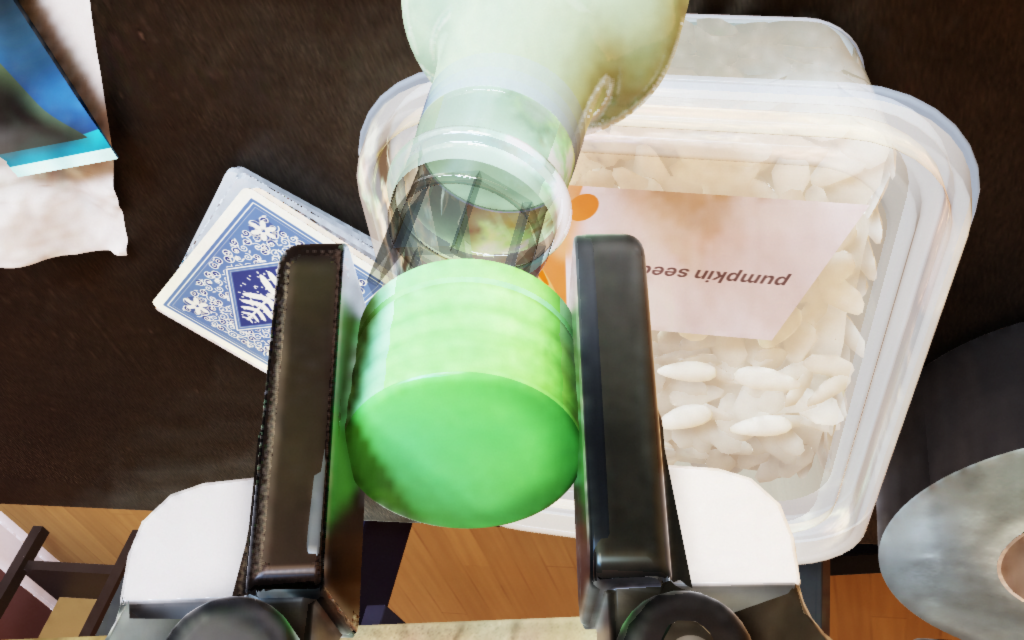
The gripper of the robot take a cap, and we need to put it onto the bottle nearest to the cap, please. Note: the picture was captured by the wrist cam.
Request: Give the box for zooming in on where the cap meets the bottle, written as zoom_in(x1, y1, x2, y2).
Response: zoom_in(290, 130, 740, 580)
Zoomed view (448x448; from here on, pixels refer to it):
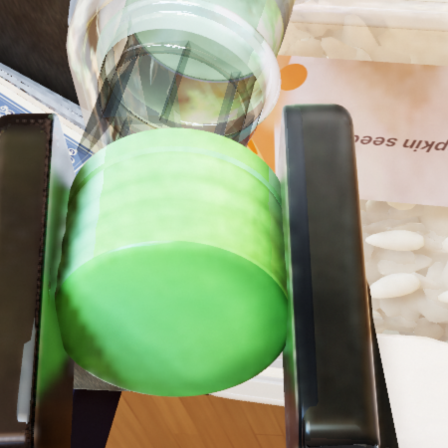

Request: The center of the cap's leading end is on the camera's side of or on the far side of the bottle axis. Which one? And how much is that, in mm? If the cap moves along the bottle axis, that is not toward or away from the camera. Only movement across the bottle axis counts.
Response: 3.9 mm to the camera's side

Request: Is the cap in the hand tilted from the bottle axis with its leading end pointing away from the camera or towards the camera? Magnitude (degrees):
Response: 10 degrees away

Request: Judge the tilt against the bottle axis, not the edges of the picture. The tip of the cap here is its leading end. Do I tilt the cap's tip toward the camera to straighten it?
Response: Yes.

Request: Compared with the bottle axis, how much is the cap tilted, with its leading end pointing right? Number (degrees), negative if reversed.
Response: -9

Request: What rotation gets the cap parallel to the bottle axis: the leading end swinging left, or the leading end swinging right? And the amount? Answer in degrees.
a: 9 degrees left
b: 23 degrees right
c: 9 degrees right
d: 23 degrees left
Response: c

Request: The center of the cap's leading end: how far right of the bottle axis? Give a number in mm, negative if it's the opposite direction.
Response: 4.0

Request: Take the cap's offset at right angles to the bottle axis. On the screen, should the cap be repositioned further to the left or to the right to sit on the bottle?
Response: It should be repositioned further to the left.
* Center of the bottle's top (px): (156, 170)
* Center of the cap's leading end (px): (177, 211)
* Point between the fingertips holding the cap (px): (174, 156)
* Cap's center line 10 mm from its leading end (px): (174, 273)
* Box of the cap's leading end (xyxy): [68, 126, 286, 284]
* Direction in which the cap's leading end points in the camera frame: [0.00, -0.67, 0.74]
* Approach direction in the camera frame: [0.20, -0.74, 0.64]
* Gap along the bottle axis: 8.1 mm
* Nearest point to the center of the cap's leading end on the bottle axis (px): (140, 219)
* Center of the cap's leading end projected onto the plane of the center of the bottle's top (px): (192, 161)
